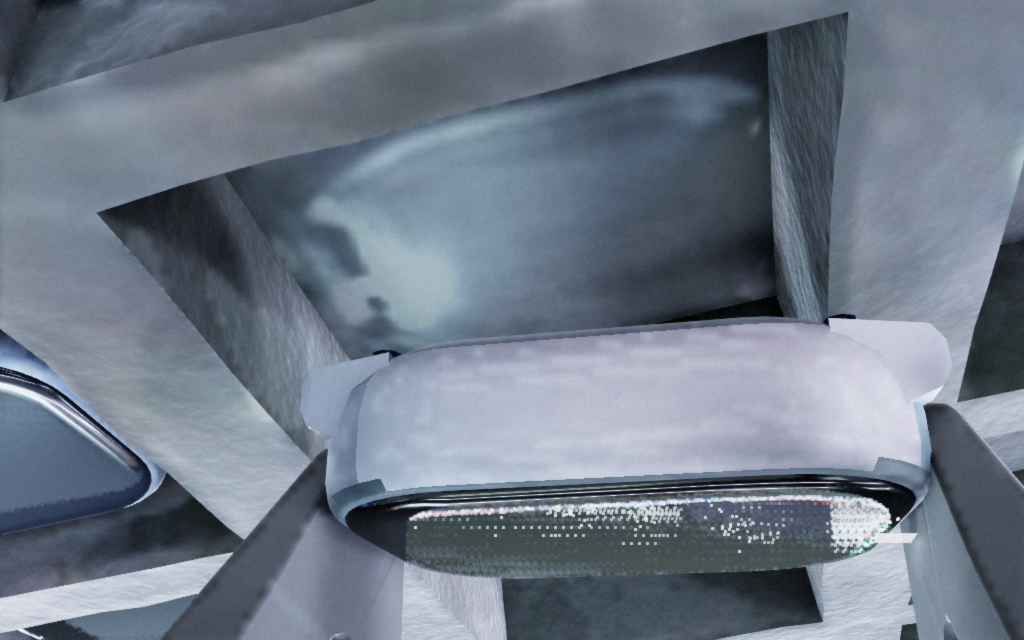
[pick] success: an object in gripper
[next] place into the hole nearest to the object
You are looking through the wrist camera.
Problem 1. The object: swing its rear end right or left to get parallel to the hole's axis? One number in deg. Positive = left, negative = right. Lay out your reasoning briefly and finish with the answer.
Leading end at [617, 384]
10 mm back along its center line: [623, 496]
If it were straight, that would be at [636, 484]
The difference has a component of 14.5 px left
At about 12.03 px/mm, that's 14.5 / 12.03 = 1.2 mm
Its rear end leans asin(1.2 / 10) = 7° that way, so its leading end points right
Answer: -7
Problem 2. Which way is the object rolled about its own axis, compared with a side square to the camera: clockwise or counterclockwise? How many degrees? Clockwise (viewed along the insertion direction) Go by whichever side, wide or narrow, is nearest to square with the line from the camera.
counterclockwise, 4°
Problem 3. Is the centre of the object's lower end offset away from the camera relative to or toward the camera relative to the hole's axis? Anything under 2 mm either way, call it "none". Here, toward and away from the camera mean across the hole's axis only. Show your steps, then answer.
Leading end at [617, 384], hole at [534, 343]
Gap along the axis ≈ 8.6 mm
Pushed straight in, it lands at [602, 310]
Its miss has a component of 21.1 px toward the camera
Scale that way ≈ 6.3 px/mm
Offset = 21.1 / 6.3 = 3.3 mm
Answer: toward
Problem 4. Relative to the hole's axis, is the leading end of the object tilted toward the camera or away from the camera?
toward
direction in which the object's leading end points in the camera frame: [0.00, -0.91, 0.41]
